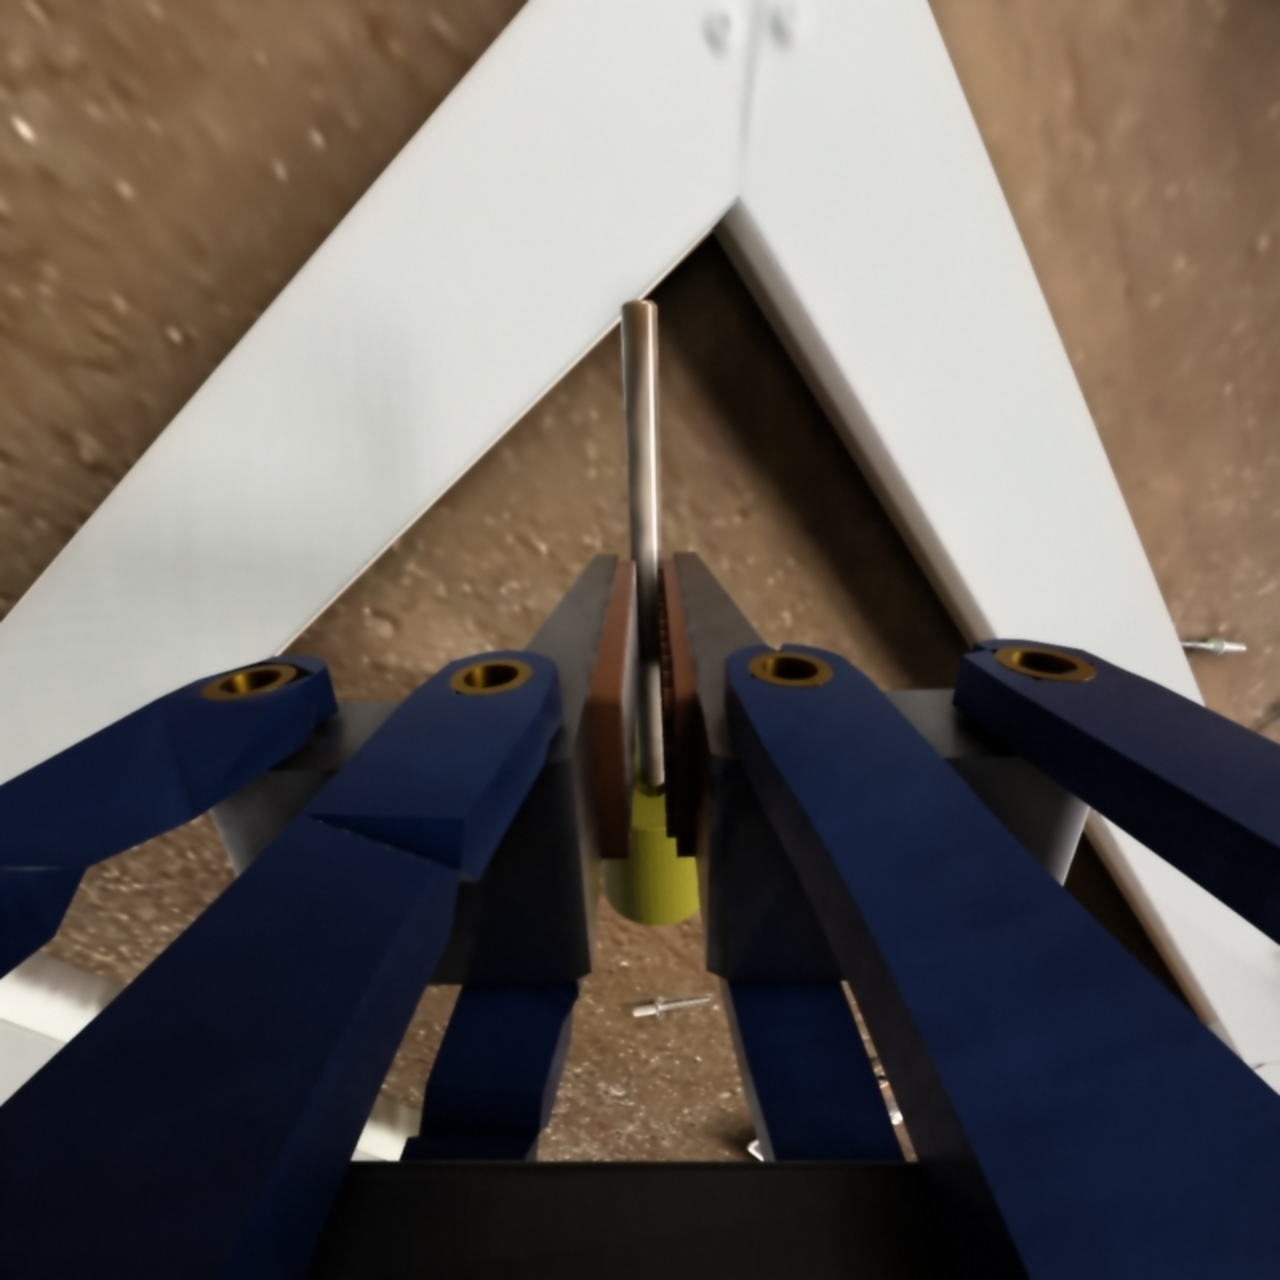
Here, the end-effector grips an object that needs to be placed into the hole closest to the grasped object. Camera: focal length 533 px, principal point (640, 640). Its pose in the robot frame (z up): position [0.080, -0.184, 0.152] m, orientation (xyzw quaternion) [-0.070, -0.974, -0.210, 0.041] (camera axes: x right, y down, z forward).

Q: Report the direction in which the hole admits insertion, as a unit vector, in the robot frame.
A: [0.08, 1.00, 0.00]

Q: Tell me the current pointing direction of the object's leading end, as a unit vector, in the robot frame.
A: [0.10, 0.99, 0.08]

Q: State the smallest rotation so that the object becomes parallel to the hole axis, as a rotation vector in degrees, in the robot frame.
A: [-5, 0, 1]

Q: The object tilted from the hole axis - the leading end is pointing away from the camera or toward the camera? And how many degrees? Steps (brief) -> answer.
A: Leading end at (652, 779)
50 mm back along its center line: (645, 548)
If it were straight, that would be at (644, 553)
The difference has a component of 6.0 px away from the camera
At about 1.42 px/mm, that's 6.0 / 1.42 = 4.2 mm
Its rear end leans asin(4.2 / 50) = 5° that way, so its leading end points toward the camera
So: toward, 5°
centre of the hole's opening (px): (652, 785)
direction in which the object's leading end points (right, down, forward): [0.03, 0.94, 0.33]
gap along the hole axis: 1.8 mm
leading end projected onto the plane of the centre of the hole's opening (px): (652, 786)
